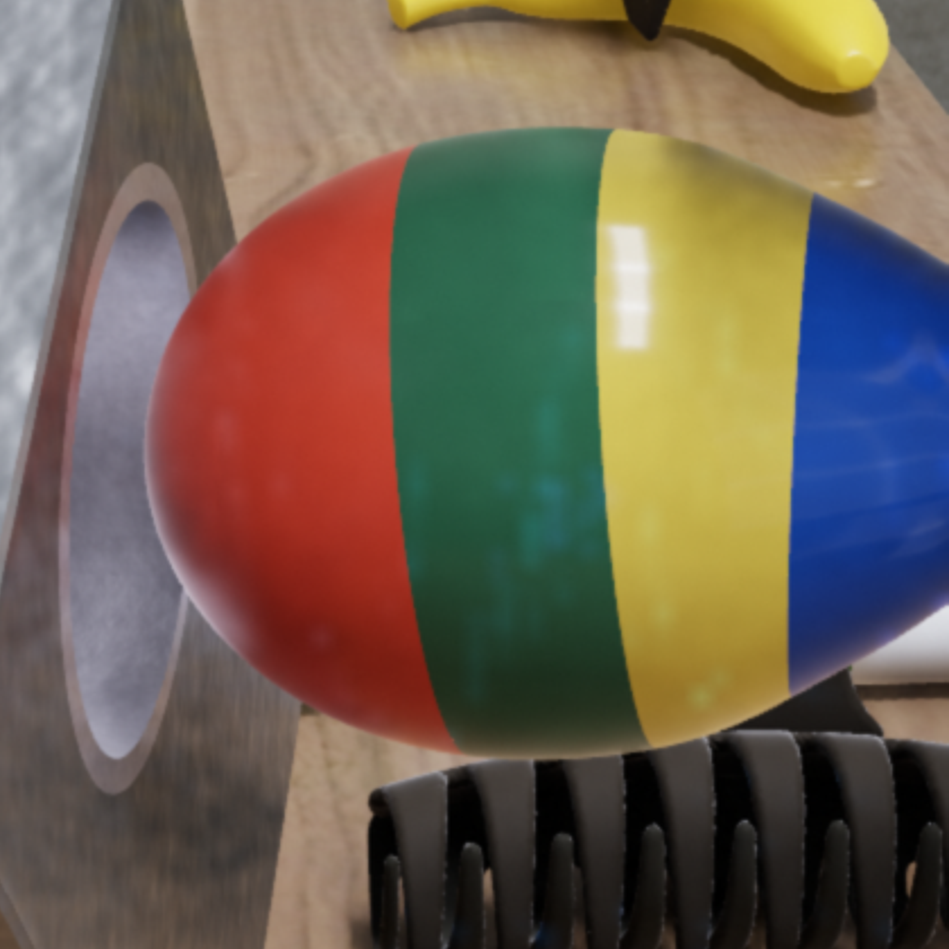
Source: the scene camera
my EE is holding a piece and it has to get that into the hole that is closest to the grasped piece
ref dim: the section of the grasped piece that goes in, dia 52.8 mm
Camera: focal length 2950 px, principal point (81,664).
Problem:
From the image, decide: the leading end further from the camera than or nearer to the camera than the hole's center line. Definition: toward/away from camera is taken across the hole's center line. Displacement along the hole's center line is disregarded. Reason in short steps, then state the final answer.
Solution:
Leading end at (151,455), hole at (137,481)
Gap along the axis ≈ 2.3 mm
Pushed straight in, it lands at (128,454)
Its miss has a component of 10.9 px nearer to the camera
Scale that way ≈ 2.31 px/mm
Offset = 10.9 / 2.31 = 4.7 mm
=> nearer

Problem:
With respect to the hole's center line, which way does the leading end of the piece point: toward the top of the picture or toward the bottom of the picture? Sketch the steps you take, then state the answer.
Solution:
Leading end at (151,455)
50 mm back along its center line: (690,443)
If it were straight, that would be at (690,486)
The difference has a component of 43.0 px toward the top of the picture
At about 11.12 px/mm, that's 43.0 / 11.12 = 3.9 mm
Its tail end leans asin(3.9 / 50) = 4° that way, so its leading end points toward the bottom of the picture
=> down

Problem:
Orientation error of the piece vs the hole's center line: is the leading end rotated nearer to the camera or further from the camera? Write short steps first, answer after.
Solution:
If it were straight, the piece would be seen about 78° from end-on
It's seen about 75° from end-on
Its tail end leans 78 - 75 = 3° nearer to the camera, so its leading end points further from the camera
=> further
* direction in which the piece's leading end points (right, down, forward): [-0.96, 0.00, 0.28]
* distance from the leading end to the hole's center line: 5.3 mm
